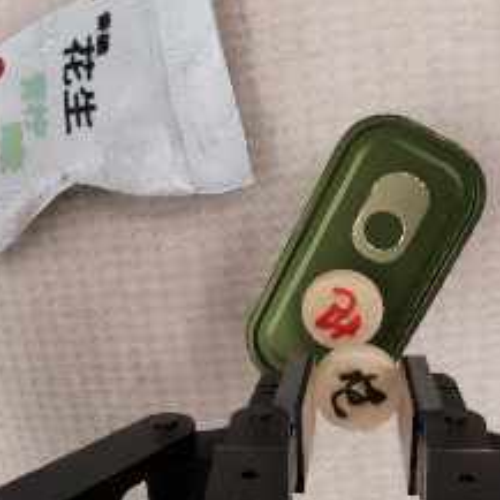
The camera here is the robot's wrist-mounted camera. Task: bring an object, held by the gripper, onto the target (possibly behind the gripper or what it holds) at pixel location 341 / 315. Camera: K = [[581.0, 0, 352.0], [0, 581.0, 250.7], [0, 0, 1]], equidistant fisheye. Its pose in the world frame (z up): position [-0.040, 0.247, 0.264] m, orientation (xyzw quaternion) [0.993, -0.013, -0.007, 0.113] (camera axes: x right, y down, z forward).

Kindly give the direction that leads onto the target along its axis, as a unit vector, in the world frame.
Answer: [0.00, 0.00, -1.00]

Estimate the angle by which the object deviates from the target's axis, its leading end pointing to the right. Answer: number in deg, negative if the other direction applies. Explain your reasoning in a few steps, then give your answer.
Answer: Leading end at [357, 380]
10 mm back along its center line: [357, 395]
If it were straight, that would be at [357, 396]
The difference has a component of 0.1 px to the right
At about 3.75 px/mm, that's 0.1 / 3.75 = 0.0 mm
Its rear end leans asin(0.0 / 10) = 0° that way
So: 0

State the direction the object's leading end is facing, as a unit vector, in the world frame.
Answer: [0.00, -0.04, -1.00]

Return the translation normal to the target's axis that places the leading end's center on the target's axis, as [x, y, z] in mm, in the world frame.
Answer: [-4.3, 14.6, 0.0]

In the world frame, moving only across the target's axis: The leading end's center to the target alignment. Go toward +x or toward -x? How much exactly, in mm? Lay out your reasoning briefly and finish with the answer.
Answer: Move to the right ≈ -5.3 mm, along [1.00, -0.07, 0.00]
Move away from the viewer ≈ -14.3 mm, along [-0.07, -1.00, 0.00]
x: -5.3 × 1.0 + -14.3 × -0.07 = -4.3 mm
So: -x, 4.3 mm

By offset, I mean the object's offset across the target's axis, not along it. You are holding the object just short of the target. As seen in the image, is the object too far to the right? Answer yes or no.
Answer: Yes

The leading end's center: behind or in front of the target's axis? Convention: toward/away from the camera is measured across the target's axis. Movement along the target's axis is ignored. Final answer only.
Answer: behind

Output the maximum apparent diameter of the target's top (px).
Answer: 78 px

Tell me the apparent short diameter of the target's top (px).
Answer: 73 px

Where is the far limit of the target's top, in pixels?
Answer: [340, 351]

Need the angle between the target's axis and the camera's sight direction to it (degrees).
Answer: 19°

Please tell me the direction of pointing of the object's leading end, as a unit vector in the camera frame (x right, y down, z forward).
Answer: [0.01, -0.19, 0.98]

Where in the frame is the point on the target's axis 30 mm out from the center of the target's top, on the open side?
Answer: [338, 354]

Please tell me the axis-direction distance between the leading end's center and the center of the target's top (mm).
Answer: 14.6 mm

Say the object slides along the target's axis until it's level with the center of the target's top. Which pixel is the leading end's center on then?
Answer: [357, 359]

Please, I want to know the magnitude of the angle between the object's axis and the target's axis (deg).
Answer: 2°
